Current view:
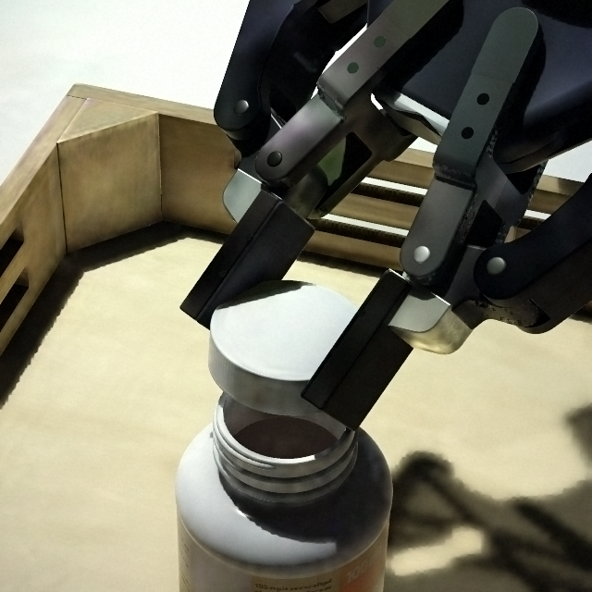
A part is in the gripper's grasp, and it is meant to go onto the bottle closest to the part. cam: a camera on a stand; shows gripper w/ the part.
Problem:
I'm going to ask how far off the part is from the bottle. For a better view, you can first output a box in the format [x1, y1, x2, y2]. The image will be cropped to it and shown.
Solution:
[160, 270, 480, 590]
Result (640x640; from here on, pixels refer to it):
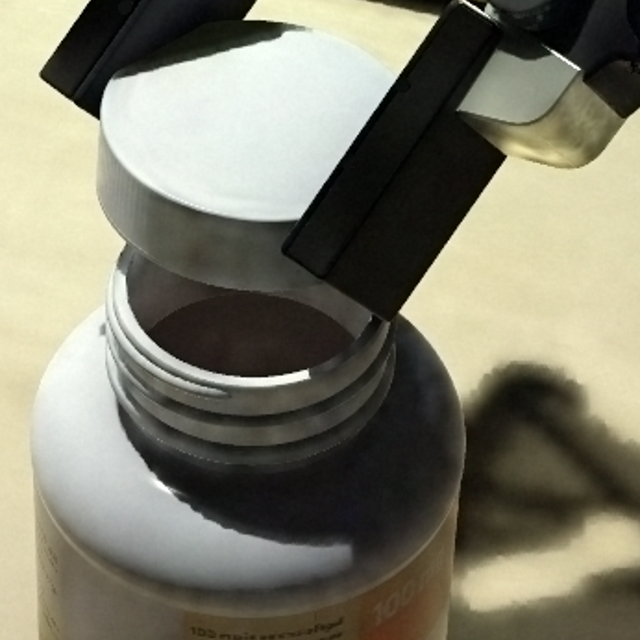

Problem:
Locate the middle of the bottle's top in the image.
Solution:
(252, 284)

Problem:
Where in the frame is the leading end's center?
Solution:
(254, 185)

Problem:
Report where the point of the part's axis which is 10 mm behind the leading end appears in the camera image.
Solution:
(259, 124)

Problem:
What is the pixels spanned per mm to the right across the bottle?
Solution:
8.1

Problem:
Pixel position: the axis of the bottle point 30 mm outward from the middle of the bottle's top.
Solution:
(257, 106)

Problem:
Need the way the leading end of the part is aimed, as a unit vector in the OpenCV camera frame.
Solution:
[-0.07, 0.79, 0.61]

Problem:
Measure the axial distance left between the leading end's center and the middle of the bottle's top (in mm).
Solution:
5

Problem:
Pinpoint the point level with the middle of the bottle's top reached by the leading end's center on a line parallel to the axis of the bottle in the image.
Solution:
(253, 213)

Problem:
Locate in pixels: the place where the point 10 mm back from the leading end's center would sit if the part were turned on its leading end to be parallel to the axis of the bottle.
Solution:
(256, 127)

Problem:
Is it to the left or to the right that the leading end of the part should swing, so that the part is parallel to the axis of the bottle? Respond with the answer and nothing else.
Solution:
right

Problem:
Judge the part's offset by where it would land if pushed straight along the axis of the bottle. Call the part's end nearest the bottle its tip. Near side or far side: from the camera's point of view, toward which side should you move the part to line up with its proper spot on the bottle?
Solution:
Near side

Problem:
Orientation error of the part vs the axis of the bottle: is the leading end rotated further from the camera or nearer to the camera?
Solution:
nearer
